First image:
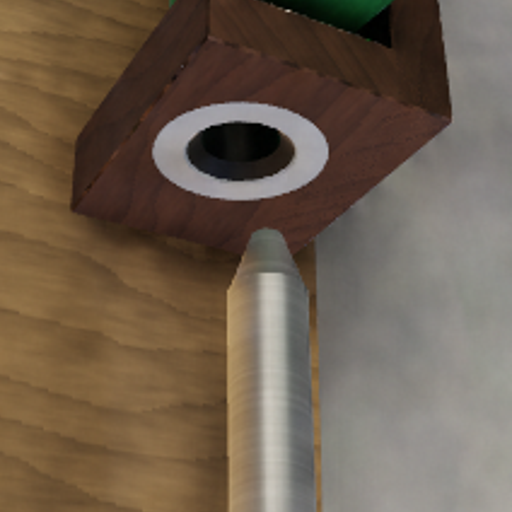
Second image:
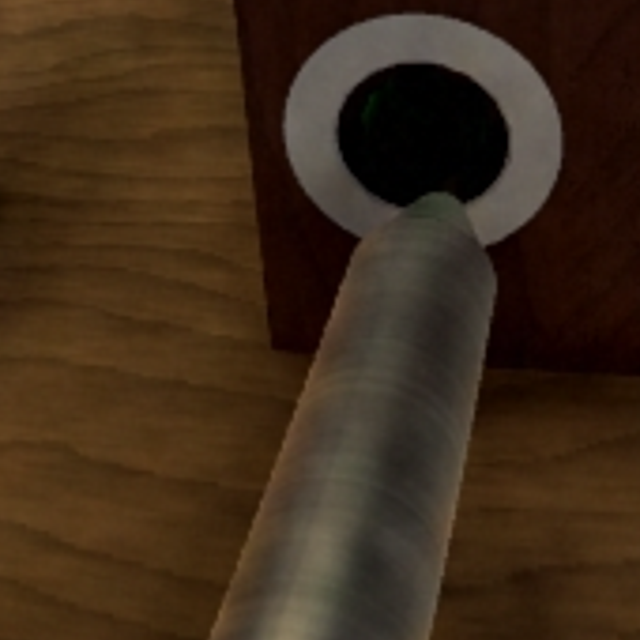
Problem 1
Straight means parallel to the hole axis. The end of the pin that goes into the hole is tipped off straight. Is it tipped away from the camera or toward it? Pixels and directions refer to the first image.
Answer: away

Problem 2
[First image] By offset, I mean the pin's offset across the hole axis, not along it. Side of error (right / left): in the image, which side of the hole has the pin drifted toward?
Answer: Right
